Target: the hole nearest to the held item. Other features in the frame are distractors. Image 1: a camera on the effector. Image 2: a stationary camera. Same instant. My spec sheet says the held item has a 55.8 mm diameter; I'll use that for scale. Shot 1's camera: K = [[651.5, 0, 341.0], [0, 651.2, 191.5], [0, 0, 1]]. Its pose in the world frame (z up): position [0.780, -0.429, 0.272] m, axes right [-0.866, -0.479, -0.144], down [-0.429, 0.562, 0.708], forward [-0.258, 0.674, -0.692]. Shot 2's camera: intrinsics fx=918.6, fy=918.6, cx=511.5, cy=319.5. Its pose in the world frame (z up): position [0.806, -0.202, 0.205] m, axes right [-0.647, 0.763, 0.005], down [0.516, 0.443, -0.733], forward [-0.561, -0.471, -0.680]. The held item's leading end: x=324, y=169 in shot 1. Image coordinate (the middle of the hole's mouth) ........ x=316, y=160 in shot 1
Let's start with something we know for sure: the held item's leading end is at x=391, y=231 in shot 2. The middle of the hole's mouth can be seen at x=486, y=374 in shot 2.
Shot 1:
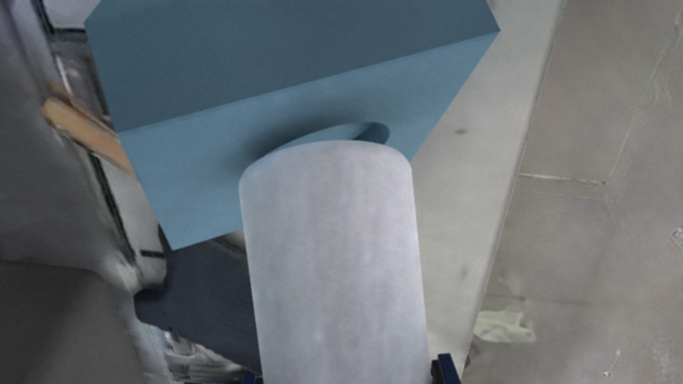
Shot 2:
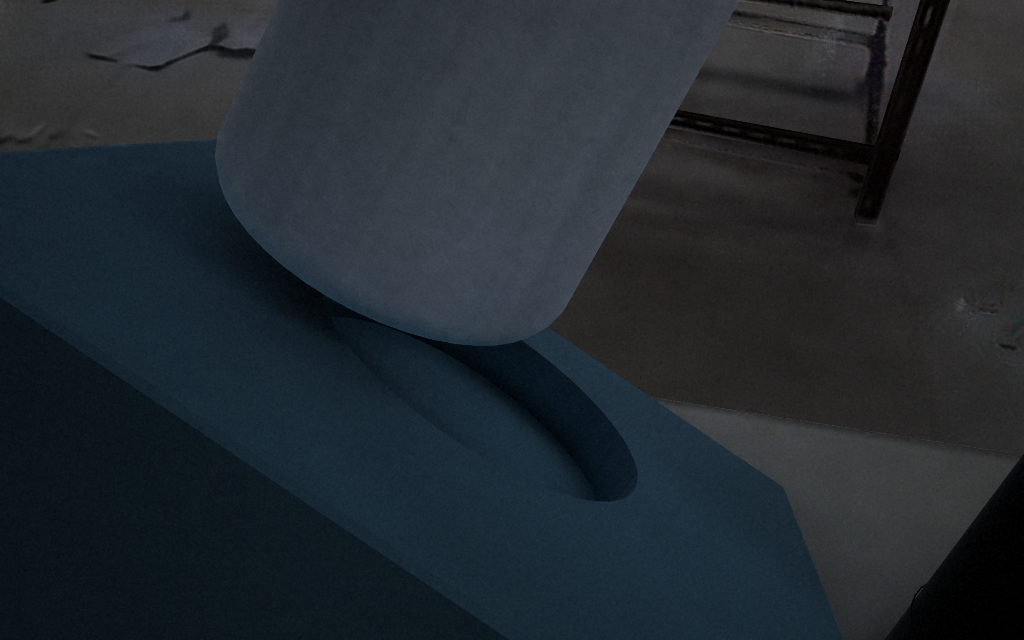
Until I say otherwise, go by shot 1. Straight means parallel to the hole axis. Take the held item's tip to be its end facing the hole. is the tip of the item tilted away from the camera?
yes
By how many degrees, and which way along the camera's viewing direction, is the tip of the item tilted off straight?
5° away from the camera
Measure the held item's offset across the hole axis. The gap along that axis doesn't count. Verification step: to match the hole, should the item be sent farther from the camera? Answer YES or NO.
YES
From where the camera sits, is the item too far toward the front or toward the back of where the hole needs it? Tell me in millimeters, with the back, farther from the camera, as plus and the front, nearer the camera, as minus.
-24.3 mm
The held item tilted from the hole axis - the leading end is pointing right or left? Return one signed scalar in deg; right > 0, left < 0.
13
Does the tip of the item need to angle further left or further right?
Further left
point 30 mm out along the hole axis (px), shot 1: x=344, y=235
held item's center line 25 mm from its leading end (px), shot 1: x=332, y=243
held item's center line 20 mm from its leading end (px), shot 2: x=449, y=118
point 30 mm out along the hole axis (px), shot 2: x=594, y=217
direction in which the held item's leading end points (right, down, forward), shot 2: [-0.47, 0.74, 0.48]
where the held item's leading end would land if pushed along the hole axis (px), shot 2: x=352, y=294
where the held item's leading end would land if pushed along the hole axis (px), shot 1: x=312, y=138
